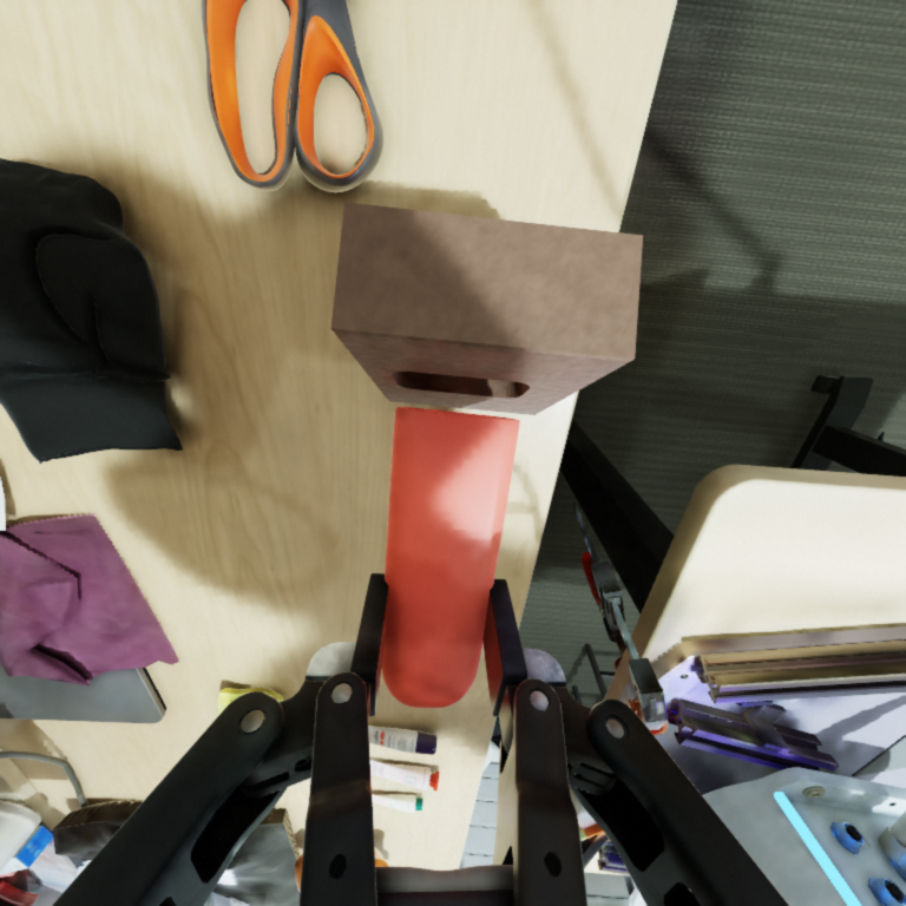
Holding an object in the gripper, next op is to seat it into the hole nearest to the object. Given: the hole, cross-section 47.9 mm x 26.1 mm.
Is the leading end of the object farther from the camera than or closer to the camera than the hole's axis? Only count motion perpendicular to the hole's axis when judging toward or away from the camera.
Closer
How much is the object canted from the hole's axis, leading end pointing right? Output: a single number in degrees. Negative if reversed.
+1
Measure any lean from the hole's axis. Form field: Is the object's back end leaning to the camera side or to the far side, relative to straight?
The back end leans 12° to the far side.
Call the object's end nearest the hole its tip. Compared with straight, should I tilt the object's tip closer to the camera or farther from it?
Farther from the camera.
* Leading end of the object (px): (457, 412)
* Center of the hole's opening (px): (460, 386)
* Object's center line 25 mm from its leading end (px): (449, 481)
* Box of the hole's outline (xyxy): [388, 369, 535, 399]
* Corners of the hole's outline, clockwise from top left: (388, 369), (535, 383), (517, 399), (398, 387)
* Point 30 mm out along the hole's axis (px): (452, 468)
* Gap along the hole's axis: 10.5 mm
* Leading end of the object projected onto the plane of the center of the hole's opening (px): (459, 382)
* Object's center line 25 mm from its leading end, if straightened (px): (450, 484)
